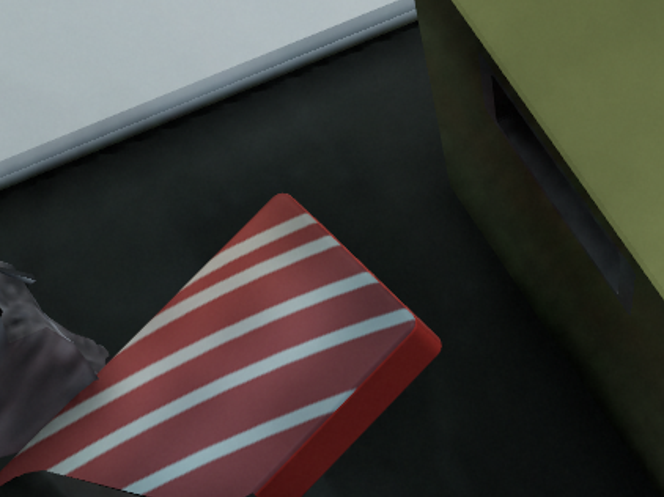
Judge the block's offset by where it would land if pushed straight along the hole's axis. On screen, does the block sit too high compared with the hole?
Yes
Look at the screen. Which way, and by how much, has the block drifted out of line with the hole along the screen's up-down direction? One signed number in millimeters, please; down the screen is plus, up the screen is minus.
-3.3 mm
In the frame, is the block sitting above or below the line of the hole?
Above
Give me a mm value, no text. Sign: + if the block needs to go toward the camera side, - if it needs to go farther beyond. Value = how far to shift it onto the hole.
2.6
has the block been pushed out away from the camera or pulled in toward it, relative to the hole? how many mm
pushed out away from the camera, 2.6 mm
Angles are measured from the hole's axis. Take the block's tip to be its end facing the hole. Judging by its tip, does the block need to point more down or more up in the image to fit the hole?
down
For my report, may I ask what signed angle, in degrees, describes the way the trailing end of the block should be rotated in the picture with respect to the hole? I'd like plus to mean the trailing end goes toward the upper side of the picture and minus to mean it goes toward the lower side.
+15°
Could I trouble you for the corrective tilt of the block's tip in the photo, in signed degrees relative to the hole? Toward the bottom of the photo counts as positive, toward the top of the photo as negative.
+15°
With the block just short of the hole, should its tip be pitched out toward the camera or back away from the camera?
Back away from the camera
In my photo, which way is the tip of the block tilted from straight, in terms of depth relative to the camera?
Toward the camera
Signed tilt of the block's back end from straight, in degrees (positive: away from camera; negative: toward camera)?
+5°
